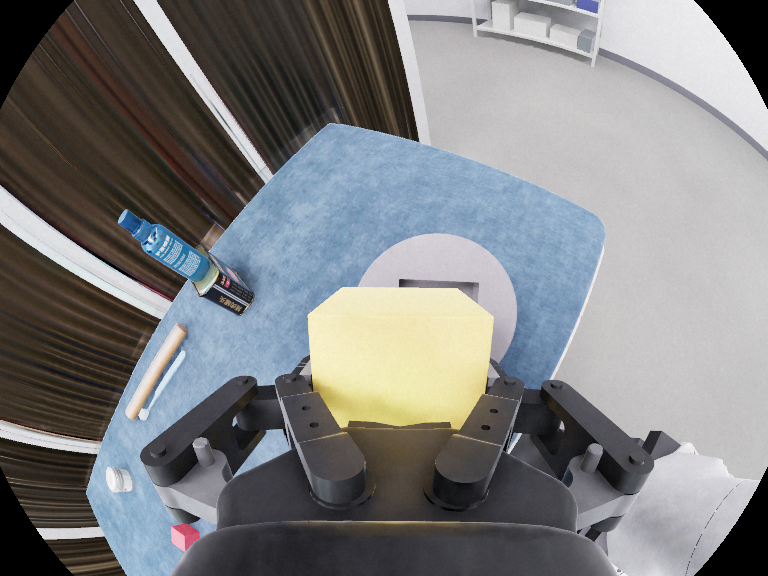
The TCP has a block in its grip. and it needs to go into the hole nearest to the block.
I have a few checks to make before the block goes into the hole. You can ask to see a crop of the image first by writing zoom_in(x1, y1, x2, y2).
zoom_in(260, 190, 490, 420)
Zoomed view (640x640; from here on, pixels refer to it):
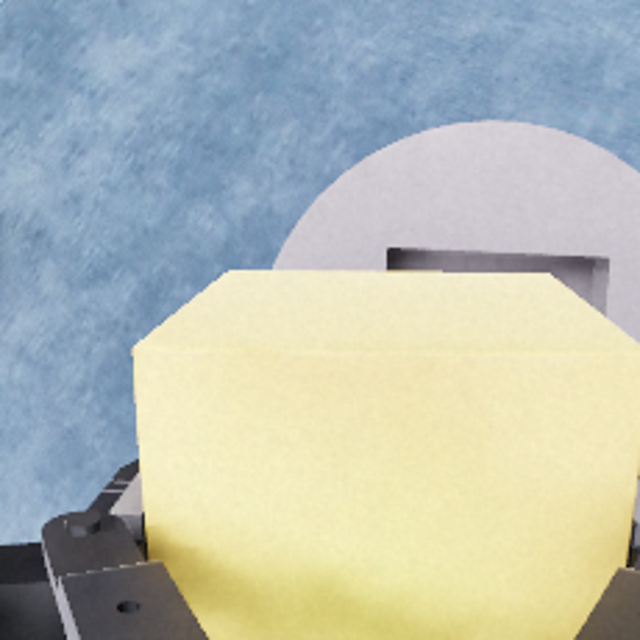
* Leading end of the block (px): x=387, y=426
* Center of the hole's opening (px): x=493, y=363
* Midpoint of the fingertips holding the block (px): x=387, y=489
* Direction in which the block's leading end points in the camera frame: [0.05, -0.15, 0.99]
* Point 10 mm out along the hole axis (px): x=497, y=371
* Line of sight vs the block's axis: 19.5 degrees
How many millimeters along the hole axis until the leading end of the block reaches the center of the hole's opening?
Unclear at this size: about 66 to 93 mm. A closer look would help.
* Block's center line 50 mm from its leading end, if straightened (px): x=385, y=525
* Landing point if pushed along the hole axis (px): x=387, y=346
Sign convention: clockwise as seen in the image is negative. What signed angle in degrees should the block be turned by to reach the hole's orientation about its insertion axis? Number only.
-1.8
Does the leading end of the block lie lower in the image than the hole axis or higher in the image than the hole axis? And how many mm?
Higher, 5.2 mm
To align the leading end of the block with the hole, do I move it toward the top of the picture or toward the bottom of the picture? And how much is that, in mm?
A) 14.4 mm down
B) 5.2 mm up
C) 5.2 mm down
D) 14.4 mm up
C
